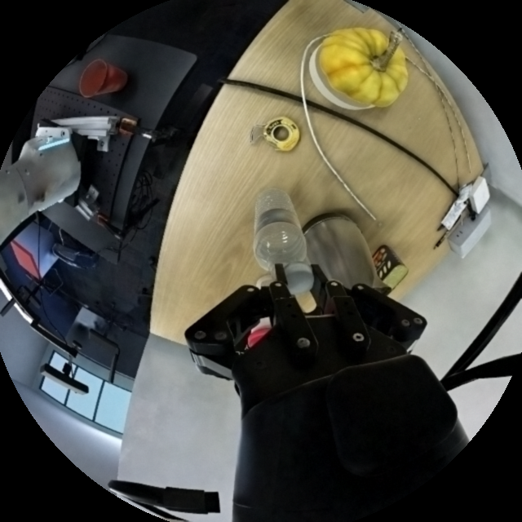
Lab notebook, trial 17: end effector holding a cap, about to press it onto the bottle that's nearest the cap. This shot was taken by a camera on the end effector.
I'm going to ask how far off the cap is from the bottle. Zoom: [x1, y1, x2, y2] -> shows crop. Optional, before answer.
[240, 210, 340, 310]
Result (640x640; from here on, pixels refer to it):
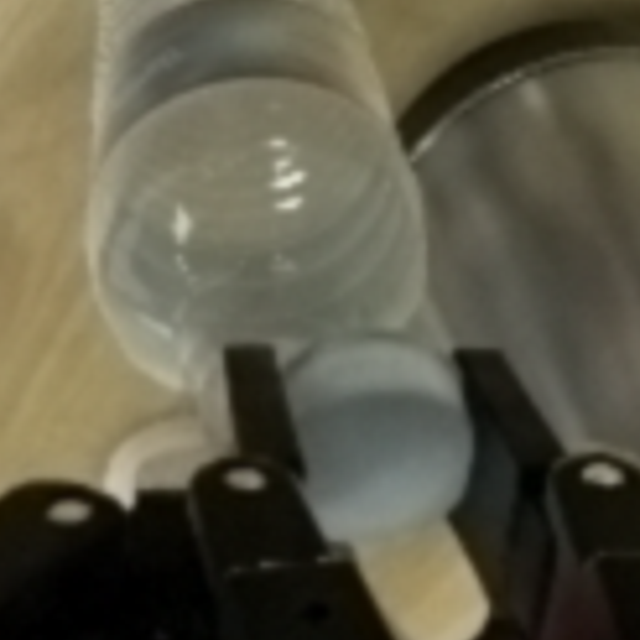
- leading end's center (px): (365, 416)
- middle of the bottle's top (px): (277, 399)
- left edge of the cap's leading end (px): (260, 434)
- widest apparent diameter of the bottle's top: 157 px
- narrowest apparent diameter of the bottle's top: 114 px
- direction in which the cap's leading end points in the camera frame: [0.02, -0.53, 0.85]
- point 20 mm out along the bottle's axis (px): (288, 490)
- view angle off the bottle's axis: 43.4°
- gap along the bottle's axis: 23.2 mm
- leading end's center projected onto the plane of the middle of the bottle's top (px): (343, 311)
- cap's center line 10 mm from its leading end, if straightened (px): (375, 468)
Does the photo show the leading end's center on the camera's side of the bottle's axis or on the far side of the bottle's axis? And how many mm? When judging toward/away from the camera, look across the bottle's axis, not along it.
15.9 mm to the camera's side
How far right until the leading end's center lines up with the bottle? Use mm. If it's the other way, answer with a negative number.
-12.5
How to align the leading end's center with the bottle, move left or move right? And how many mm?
12.5 mm left
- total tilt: 7.4°
